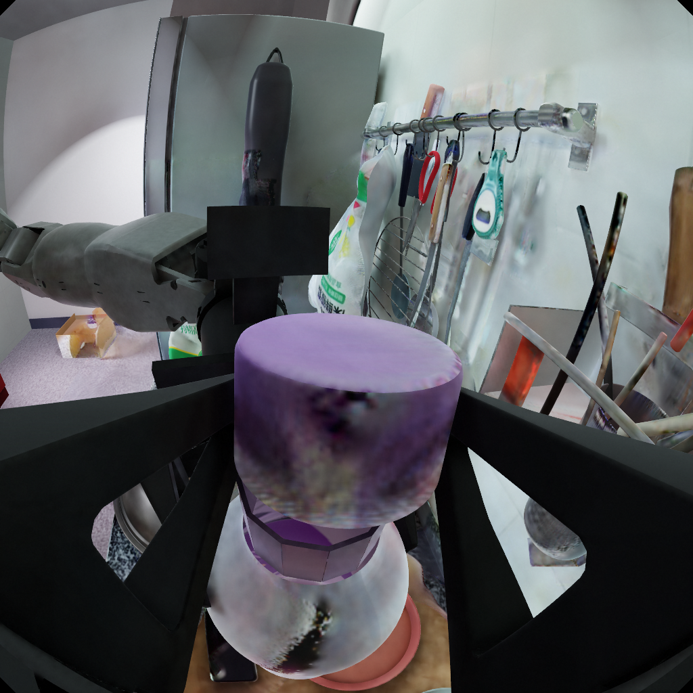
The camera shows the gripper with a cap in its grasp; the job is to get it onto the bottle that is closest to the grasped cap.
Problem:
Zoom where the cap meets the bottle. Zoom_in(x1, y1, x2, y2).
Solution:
zoom_in(170, 300, 500, 630)
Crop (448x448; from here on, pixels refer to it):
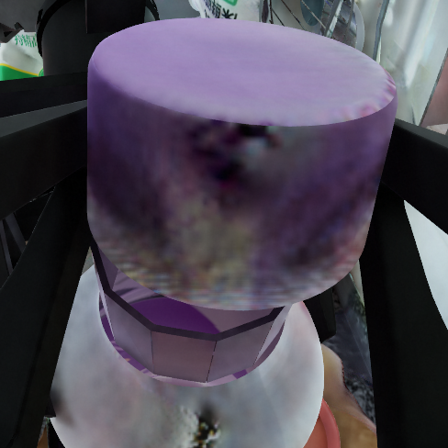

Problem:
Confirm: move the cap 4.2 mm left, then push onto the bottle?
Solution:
No. Tilt the cap's upper end 12.7 degrees closer to the camera, pivoting on its leading end. Then make that move, and guide it straight on.
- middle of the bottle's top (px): [200, 242]
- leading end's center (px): [228, 205]
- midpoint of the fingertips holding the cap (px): [232, 138]
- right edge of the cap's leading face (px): [363, 216]
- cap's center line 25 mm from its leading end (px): [244, 72]
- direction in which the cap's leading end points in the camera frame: [-0.11, 0.94, 0.32]
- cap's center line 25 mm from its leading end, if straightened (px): [248, 89]
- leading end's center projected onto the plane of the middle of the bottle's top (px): [221, 245]
